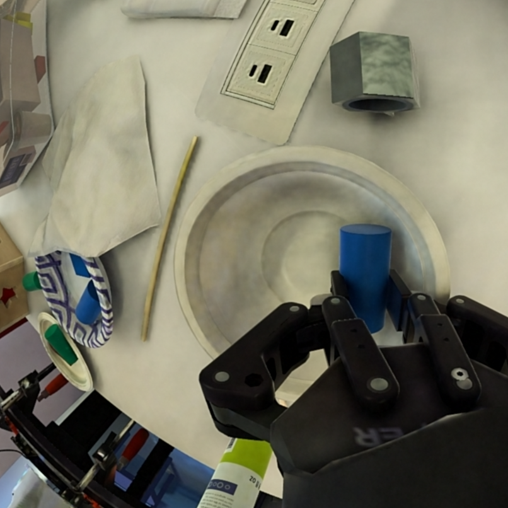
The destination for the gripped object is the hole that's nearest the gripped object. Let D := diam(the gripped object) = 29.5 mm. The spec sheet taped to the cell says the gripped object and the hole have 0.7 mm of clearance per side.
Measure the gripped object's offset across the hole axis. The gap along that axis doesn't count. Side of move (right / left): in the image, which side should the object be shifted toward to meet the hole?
Right
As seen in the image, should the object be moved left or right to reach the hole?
Right
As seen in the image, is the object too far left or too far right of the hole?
Too far left
